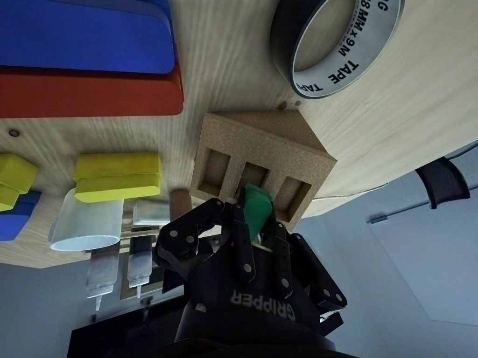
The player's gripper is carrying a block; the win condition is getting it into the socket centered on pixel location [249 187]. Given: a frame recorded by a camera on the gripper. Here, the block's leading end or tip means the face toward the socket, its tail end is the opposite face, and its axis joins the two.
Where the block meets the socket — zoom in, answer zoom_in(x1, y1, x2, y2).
zoom_in(180, 120, 320, 260)
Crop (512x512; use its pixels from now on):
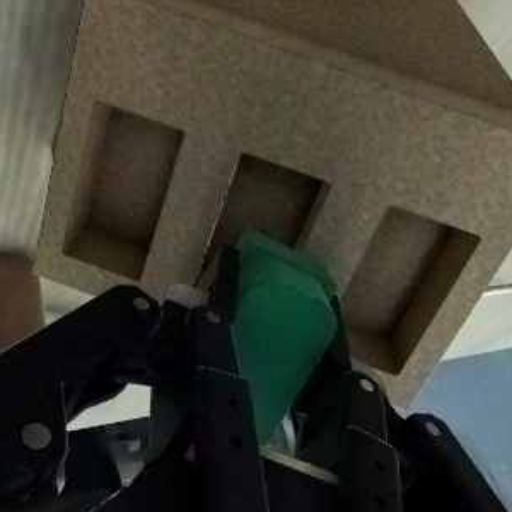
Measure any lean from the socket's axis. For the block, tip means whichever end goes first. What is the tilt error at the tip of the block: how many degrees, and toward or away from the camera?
13° away from the camera
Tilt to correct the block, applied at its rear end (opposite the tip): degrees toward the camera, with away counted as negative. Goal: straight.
-13°
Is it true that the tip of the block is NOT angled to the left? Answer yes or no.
no
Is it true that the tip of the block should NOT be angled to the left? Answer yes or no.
yes
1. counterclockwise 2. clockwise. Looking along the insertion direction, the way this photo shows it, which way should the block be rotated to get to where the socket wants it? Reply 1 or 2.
1
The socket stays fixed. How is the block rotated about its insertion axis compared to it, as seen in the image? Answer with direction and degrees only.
clockwise 9 degrees
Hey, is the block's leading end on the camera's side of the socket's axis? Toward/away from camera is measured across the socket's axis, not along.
No
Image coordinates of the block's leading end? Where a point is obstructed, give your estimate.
[243, 322]
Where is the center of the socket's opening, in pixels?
[255, 246]
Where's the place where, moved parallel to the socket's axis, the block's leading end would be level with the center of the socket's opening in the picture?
[248, 300]
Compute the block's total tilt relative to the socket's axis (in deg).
16°
